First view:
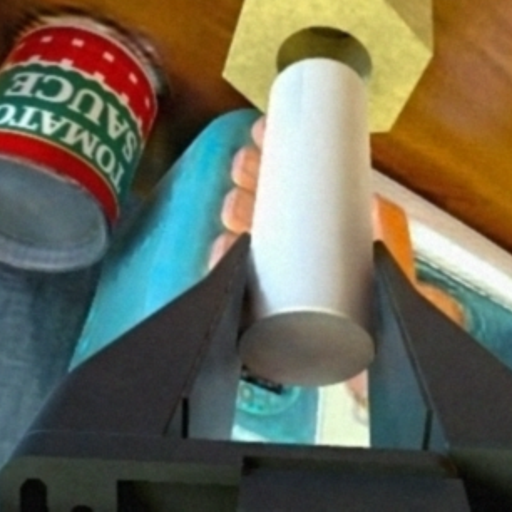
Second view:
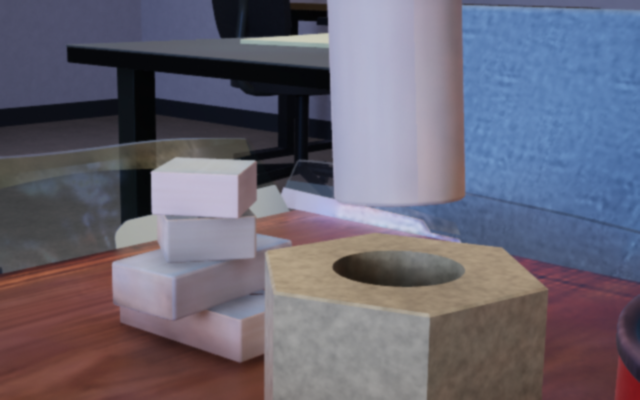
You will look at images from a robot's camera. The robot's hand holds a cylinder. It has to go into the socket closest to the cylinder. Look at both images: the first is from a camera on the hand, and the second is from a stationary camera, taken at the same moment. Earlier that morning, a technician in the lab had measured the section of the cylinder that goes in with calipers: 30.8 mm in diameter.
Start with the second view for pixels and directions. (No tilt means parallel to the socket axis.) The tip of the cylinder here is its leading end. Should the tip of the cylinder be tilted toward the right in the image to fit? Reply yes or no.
no
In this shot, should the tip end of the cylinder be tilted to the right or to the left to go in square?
It should be tilted to the left.
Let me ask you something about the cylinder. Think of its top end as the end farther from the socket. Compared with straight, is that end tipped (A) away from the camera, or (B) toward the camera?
A
